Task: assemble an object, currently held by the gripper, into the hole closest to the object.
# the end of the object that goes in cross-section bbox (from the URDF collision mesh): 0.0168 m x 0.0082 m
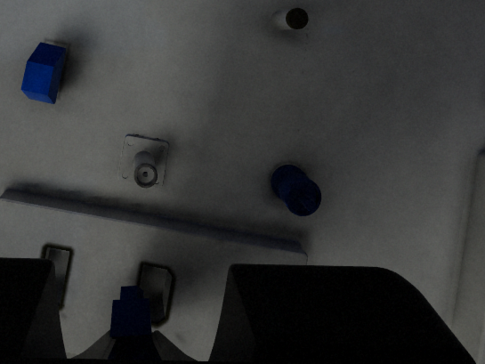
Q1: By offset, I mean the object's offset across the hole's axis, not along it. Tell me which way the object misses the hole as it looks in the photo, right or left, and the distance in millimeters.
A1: Left, 7.5 millimeters
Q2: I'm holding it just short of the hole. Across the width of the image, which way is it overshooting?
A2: To the left.
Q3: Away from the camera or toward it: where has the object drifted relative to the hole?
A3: Away from it
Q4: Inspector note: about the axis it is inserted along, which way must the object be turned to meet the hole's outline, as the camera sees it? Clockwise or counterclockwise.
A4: clockwise
